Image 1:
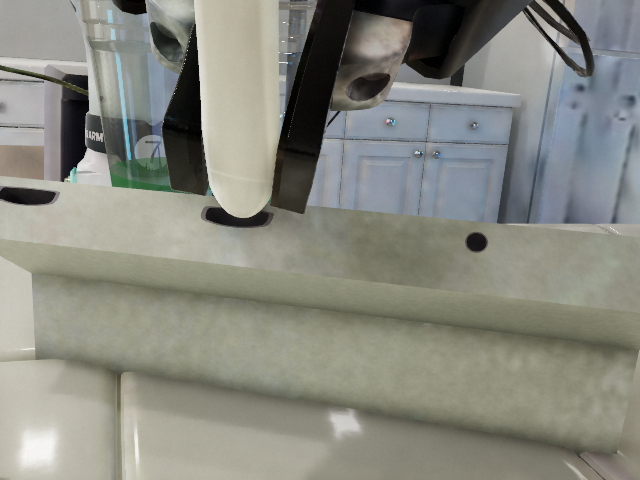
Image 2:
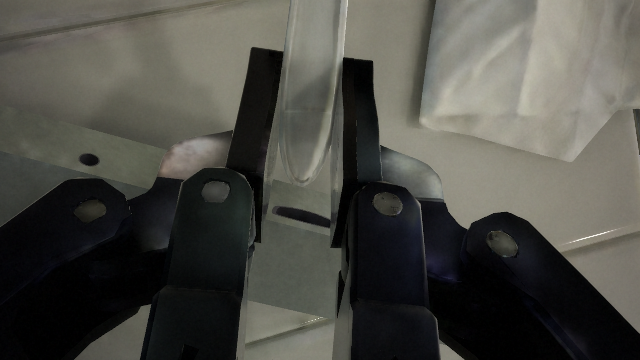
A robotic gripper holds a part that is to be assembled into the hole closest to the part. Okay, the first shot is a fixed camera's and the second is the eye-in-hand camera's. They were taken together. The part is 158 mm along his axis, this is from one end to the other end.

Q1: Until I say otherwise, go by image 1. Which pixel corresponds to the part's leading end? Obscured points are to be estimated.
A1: [241, 214]
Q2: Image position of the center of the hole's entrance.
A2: [236, 217]
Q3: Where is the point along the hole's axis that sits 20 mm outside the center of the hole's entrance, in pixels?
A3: [210, 180]
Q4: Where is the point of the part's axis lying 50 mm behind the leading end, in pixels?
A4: [239, 86]
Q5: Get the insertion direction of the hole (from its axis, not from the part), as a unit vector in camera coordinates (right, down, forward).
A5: [0.14, 0.35, 0.93]
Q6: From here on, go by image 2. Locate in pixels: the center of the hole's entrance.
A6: [304, 216]
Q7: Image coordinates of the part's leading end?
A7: [300, 184]
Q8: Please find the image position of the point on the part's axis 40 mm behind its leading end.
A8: [316, 40]
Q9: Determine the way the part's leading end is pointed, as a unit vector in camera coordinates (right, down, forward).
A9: [-0.10, 0.75, 0.65]
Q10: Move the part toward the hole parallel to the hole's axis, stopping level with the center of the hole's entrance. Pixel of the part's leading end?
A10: [290, 207]
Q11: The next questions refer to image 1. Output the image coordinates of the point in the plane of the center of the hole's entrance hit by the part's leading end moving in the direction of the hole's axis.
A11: [250, 228]
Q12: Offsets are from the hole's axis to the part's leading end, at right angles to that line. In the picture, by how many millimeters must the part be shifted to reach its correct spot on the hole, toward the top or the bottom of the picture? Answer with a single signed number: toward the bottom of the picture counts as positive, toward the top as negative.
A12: -2.7 mm
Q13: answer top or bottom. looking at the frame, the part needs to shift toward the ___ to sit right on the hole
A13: top
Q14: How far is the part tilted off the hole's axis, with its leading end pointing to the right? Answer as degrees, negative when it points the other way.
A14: -14.4
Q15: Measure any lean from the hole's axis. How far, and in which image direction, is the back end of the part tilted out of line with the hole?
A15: 14.4° to the right
